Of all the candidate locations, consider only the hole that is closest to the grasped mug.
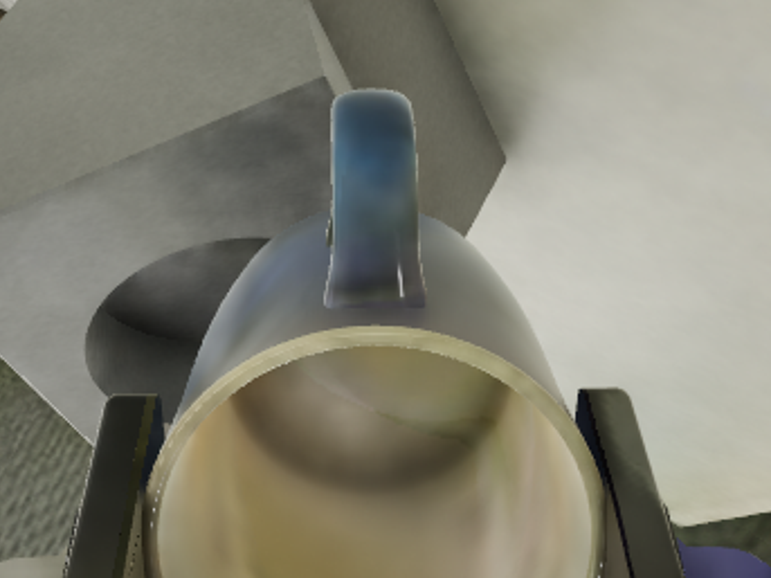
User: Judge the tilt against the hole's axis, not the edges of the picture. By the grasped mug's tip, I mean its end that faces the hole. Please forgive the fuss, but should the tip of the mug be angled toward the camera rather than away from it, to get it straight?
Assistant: Yes
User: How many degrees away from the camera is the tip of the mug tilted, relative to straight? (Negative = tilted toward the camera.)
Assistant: 29.5°
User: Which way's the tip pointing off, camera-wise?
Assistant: Away from the camera.
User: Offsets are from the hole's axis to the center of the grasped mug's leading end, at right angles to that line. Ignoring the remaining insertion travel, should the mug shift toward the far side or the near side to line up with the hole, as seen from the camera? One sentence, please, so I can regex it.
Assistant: It should shift toward the far side.
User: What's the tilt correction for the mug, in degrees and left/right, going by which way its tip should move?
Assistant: 7.4° left
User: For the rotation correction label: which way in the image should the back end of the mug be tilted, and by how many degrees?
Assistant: Right, 7.4°
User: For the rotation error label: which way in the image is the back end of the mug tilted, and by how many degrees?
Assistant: Left, 7.4°
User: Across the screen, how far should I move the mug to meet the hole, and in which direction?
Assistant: 25.5 mm to the left
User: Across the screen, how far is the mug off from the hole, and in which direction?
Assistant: 25.5 mm to the right
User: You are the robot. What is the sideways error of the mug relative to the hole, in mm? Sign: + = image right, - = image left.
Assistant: +25.5 mm
